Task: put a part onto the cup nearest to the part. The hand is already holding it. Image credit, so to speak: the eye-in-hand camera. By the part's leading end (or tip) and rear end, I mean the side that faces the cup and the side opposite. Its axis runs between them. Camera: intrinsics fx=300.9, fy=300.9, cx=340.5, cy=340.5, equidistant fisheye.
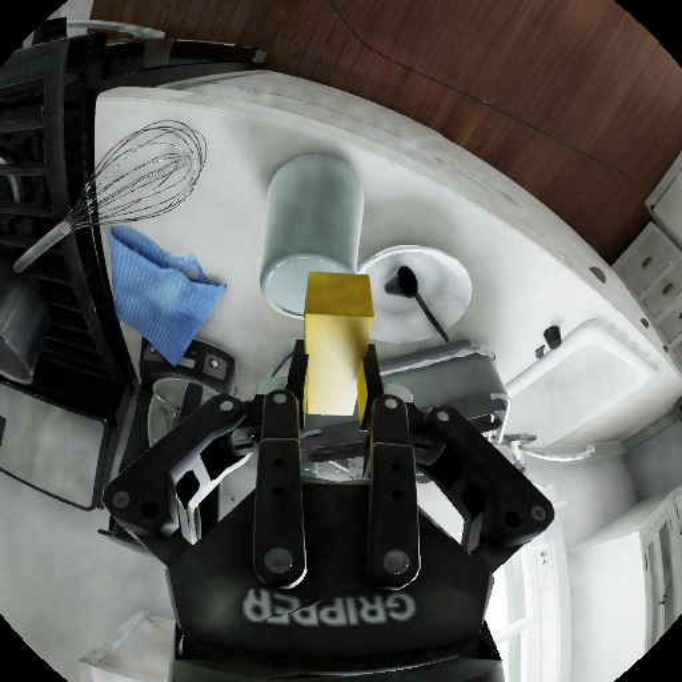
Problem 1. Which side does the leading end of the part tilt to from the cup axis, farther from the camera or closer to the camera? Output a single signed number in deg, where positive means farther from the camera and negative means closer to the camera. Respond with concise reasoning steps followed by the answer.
Leading end at (334, 334)
20 mm back along its center line: (333, 364)
If it were straight, that would be at (334, 365)
The difference has a component of 1.1 px closer to the camera
At about 1.14 px/mm, that's 1.1 / 1.14 = 1.0 mm
Its rear end leans asin(1.0 / 20) = 3° that way, so its leading end points farther from the camera
Answer: 3
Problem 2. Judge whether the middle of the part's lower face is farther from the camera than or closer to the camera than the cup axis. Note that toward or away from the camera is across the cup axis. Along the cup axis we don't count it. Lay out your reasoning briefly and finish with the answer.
Leading end at (334, 334), cup at (306, 288)
Gap along the axis ≈ 32.3 mm
Pushed straight on, it lands at (333, 293)
Its miss has a component of 3.6 px farther from the camera
Scale that way ≈ 1.23 px/mm
Offset = 3.6 / 1.23 = 2.9 mm
Answer: Farther
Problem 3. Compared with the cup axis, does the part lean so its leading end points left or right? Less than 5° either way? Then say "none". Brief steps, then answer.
Leading end at (334, 334)
20 mm back along its center line: (333, 364)
If it were straight, that would be at (334, 365)
The difference has a component of 0.5 px left
At about 2.04 px/mm, that's 0.5 / 2.04 = 0.2 mm
Its rear end leans asin(0.2 / 20) = 1° that way, so its leading end points right
Answer: none
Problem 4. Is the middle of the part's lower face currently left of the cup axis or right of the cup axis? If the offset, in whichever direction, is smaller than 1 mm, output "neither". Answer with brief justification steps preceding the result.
Leading end at (334, 334), cup at (306, 288)
Gap along the axis ≈ 32.3 mm
Pushed straight on, it lands at (333, 293)
Its miss has a component of 27.2 px right
Scale that way ≈ 1.67 px/mm
Offset = 27.2 / 1.67 = 16.3 mm
Answer: Right
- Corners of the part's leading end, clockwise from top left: (308, 270), (369, 273), (351, 378), (309, 376)
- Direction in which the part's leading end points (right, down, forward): [-0.01, -0.75, 0.66]
